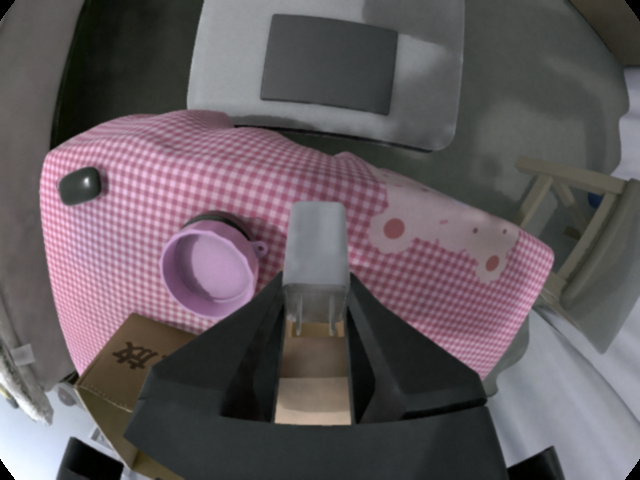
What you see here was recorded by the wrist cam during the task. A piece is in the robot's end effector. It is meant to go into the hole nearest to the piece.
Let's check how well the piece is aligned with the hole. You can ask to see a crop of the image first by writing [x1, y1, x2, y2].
[180, 170, 360, 350]
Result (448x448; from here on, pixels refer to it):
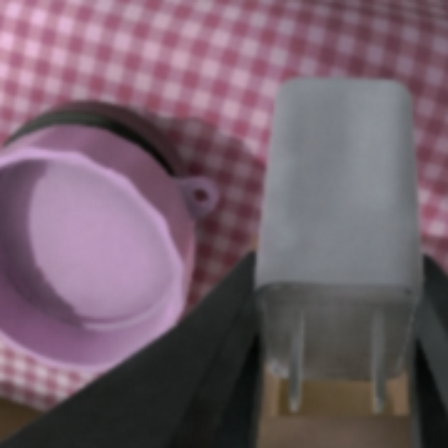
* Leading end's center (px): [338, 285]
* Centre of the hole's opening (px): [336, 347]
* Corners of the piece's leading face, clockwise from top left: [290, 201], [389, 203], [394, 382], [277, 379]
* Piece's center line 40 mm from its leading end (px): [342, 167]
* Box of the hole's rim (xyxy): [265, 292, 413, 416]
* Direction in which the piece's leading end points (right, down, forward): [-0.03, 0.62, 0.78]
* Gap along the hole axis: 16 mm
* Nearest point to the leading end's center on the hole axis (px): [337, 285]
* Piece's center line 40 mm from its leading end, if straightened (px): [339, 102]
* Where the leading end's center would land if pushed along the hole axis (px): [337, 346]

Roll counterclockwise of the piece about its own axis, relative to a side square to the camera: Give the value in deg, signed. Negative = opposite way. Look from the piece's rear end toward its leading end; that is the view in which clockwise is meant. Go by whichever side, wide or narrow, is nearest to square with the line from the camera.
1

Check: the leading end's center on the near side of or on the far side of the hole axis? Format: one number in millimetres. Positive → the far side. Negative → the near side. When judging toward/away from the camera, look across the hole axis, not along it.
0

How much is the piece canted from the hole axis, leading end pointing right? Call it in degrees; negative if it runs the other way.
-1

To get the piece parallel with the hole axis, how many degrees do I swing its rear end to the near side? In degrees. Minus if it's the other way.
-30

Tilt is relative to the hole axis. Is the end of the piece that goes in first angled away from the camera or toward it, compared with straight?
away

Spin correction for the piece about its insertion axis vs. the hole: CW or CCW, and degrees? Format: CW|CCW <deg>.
CCW 2
